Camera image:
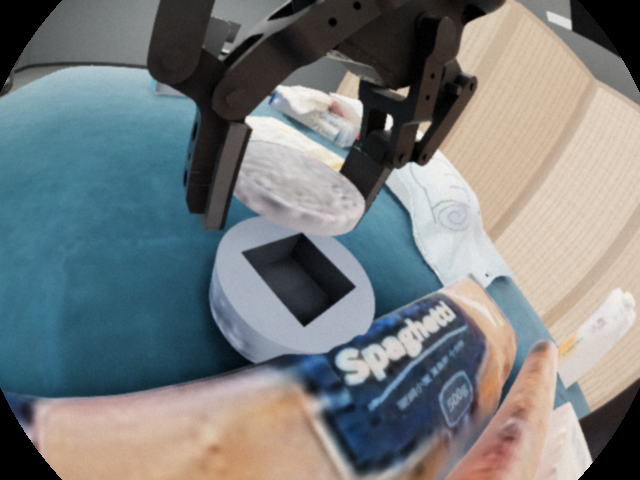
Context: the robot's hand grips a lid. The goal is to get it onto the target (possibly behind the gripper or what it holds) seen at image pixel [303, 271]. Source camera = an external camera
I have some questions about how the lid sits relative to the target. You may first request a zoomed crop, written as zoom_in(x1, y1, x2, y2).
zoom_in(90, 110, 460, 480)
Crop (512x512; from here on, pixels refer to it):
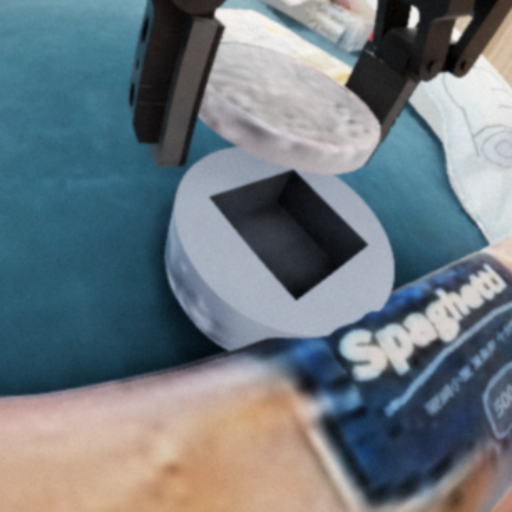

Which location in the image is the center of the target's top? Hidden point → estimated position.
(295, 223)

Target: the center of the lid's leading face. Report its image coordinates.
(280, 104)

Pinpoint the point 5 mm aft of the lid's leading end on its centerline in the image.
(287, 90)

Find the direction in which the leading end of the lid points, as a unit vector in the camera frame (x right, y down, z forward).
[-0.44, 0.72, 0.53]

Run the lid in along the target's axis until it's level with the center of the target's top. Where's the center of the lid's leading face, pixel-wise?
(265, 138)

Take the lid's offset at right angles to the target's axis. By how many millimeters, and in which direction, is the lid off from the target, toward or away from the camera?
29 mm away from the camera

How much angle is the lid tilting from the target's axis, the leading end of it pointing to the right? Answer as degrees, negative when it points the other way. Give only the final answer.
0

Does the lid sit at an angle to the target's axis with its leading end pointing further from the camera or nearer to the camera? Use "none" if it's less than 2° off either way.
none
